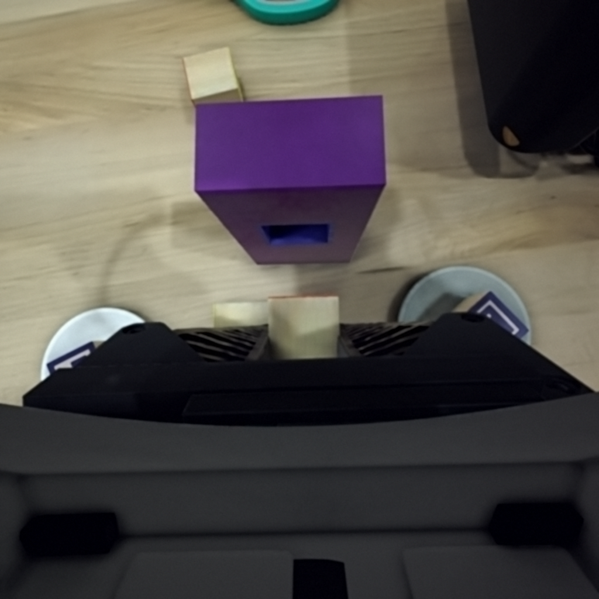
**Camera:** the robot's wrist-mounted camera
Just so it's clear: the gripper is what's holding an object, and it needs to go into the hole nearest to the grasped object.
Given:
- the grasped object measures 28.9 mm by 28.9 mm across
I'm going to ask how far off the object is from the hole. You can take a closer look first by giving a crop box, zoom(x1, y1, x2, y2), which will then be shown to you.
zoom(200, 140, 420, 360)
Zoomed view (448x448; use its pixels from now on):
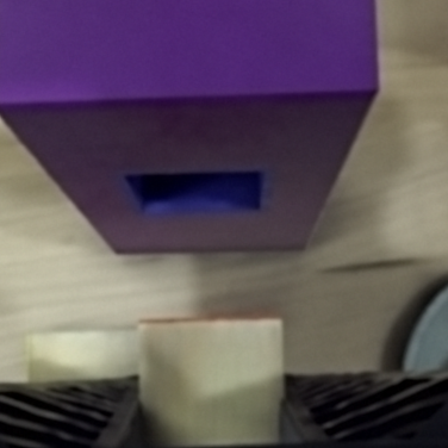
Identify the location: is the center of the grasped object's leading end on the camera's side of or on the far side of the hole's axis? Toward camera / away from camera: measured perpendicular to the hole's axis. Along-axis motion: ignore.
Camera's side
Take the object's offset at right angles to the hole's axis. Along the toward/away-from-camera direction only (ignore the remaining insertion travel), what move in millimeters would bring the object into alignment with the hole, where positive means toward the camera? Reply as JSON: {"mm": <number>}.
{"mm": -3.3}
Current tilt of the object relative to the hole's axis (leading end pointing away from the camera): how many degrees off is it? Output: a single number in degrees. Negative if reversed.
-1.3
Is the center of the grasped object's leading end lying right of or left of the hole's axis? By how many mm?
Right, 2.2 mm
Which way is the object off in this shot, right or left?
It's off to the right.
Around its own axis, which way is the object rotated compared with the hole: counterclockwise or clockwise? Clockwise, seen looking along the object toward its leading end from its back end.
Clockwise
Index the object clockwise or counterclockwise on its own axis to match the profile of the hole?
Counterclockwise
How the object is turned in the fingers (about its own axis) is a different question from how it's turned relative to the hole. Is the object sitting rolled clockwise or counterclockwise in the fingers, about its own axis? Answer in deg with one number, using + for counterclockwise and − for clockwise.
-0.6
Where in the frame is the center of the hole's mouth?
(198, 194)
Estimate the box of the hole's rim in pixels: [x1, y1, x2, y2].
[123, 170, 265, 213]
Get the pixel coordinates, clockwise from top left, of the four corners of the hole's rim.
(123, 174), (265, 170), (260, 210), (143, 213)
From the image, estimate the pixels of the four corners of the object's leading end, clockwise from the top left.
(138, 319), (281, 315), (268, 327), (150, 330)
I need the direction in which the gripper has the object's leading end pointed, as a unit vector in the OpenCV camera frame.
[-0.03, -1.00, 0.09]
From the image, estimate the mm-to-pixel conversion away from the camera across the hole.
1.3
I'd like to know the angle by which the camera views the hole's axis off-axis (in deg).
72.9°
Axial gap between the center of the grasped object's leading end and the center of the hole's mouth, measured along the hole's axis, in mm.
30.7 mm
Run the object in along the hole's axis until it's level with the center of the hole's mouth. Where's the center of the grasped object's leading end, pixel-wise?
(207, 189)
